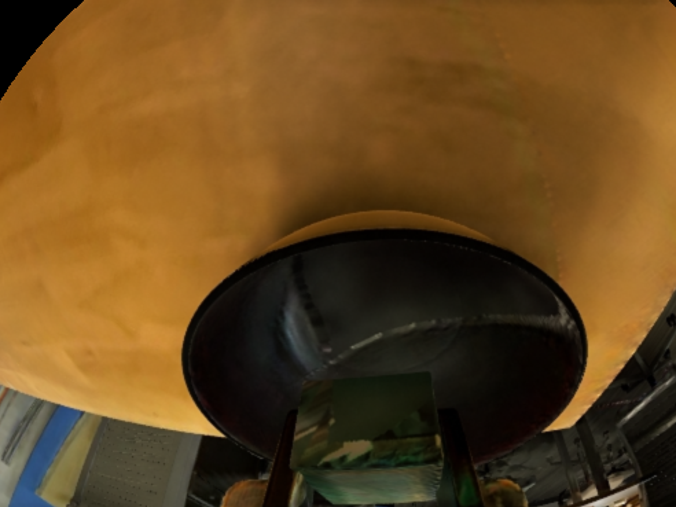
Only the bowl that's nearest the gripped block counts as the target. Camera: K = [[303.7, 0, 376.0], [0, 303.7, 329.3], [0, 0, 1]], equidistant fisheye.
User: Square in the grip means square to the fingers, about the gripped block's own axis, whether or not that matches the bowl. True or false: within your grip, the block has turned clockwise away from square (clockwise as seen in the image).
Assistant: False

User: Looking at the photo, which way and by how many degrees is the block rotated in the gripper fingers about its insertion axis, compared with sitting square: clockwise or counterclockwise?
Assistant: counterclockwise, 8°

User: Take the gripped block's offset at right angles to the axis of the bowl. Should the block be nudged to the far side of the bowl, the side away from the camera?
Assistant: Yes

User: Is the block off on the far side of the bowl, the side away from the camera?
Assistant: No

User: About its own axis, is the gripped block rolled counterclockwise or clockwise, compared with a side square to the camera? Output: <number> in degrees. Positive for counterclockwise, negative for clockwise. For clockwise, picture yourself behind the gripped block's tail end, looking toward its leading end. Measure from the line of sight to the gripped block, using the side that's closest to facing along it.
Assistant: 8

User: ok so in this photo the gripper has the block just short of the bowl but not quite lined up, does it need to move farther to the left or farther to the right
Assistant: farther to the right
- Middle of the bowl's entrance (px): [388, 424]
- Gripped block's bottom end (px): [374, 409]
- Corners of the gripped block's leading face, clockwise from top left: [302, 379], [430, 368], [430, 430], [335, 437]
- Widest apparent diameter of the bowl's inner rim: 396 px
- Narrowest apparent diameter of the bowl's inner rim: 238 px
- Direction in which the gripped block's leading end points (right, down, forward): [-0.01, -0.70, 0.72]
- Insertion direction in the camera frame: [-0.02, -0.70, 0.71]
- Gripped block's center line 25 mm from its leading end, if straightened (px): [375, 480]
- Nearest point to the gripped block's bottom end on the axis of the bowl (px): [389, 439]
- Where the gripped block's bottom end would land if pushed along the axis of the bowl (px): [374, 392]
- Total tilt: 1°
